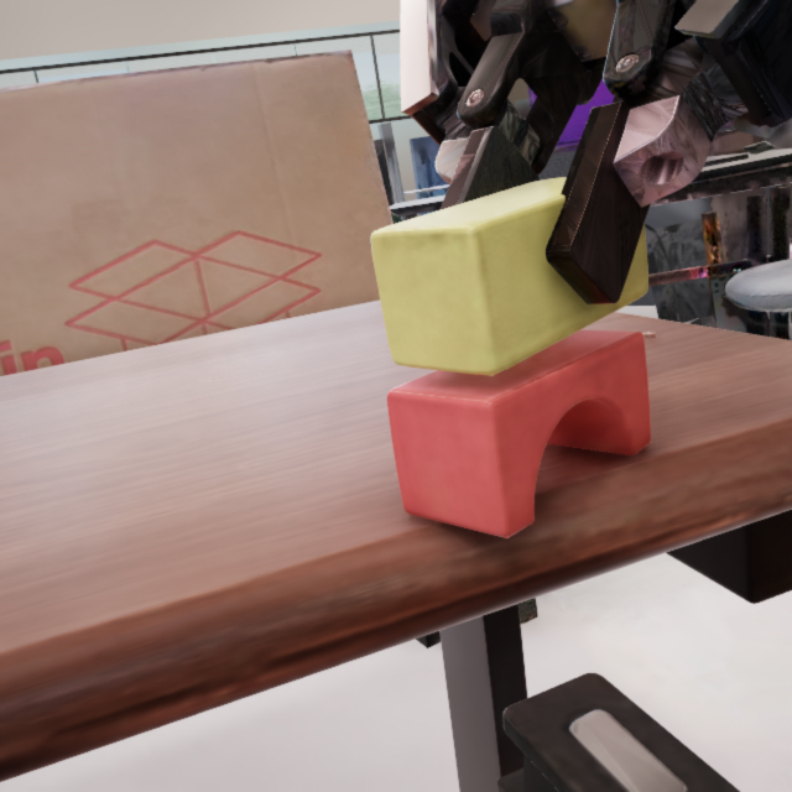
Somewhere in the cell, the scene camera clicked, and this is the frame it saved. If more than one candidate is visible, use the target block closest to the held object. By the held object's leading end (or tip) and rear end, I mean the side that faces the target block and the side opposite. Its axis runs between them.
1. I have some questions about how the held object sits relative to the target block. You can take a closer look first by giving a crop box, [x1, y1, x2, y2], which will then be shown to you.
[340, 110, 760, 530]
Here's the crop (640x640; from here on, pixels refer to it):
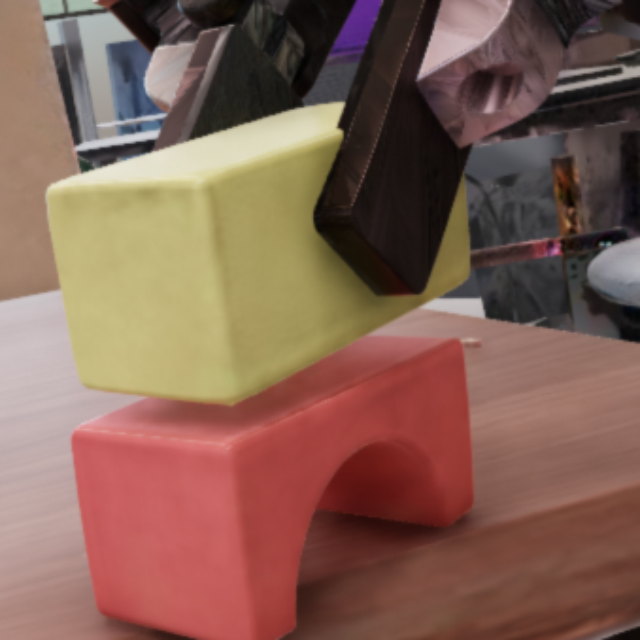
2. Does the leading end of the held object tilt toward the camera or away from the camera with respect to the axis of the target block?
away
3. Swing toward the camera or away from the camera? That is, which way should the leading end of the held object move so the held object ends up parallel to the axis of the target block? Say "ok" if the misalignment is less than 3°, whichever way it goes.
toward
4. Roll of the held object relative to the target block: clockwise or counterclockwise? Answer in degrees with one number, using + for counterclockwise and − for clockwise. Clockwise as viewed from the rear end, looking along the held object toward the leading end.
-2
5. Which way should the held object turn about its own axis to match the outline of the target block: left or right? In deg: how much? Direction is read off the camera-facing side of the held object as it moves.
right, 2°
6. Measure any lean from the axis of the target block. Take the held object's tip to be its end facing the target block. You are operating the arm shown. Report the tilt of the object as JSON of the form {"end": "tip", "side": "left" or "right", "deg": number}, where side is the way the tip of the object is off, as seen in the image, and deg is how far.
{"end": "tip", "side": "right", "deg": 2}
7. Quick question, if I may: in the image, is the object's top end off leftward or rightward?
It is off 2° leftward.
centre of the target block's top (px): [276, 378]
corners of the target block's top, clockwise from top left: [64, 427], [308, 330], [467, 334], [232, 445]
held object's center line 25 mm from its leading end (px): [261, 165]
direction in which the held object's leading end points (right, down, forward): [0.18, 0.93, 0.31]
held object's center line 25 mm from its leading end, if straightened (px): [266, 163]
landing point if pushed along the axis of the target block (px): [288, 373]
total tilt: 4°
